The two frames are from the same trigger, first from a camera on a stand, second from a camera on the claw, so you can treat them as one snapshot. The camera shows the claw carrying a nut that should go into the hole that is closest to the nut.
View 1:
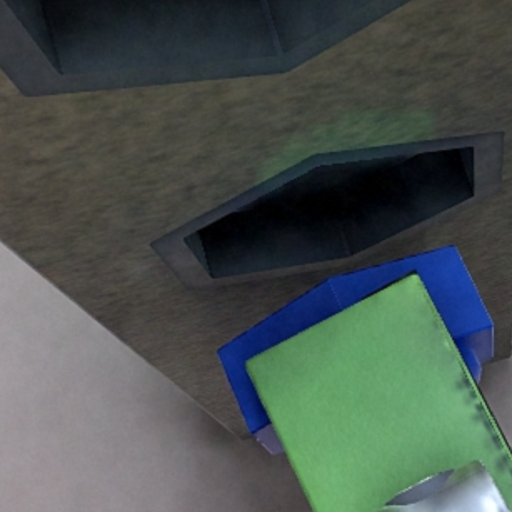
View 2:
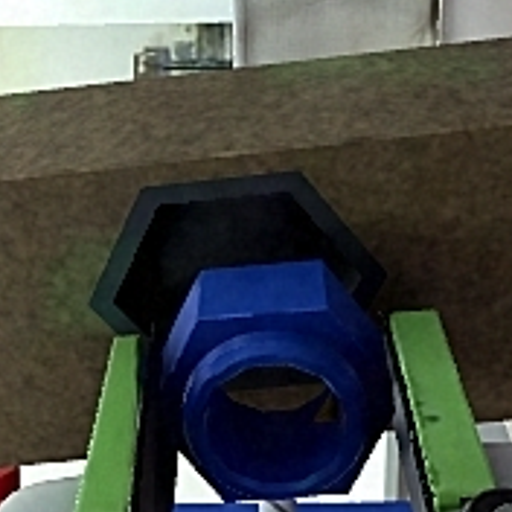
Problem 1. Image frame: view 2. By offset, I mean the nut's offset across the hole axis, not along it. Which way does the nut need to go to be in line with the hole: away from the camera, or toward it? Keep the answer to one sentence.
It needs to go toward the camera.
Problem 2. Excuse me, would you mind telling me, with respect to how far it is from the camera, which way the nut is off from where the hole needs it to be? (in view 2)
Too far from the camera
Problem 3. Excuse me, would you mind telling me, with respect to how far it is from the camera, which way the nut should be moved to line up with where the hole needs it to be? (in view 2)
Nearer the camera
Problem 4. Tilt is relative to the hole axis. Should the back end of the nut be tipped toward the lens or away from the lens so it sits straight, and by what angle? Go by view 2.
Away from the lens, 7°
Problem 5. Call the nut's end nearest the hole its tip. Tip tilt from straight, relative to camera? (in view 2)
7° away from the camera.
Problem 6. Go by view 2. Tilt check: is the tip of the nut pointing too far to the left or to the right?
right
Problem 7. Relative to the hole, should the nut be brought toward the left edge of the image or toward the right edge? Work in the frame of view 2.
It should be brought toward the left edge.
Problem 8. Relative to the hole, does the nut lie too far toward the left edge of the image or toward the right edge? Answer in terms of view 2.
It lies too far toward the right edge.
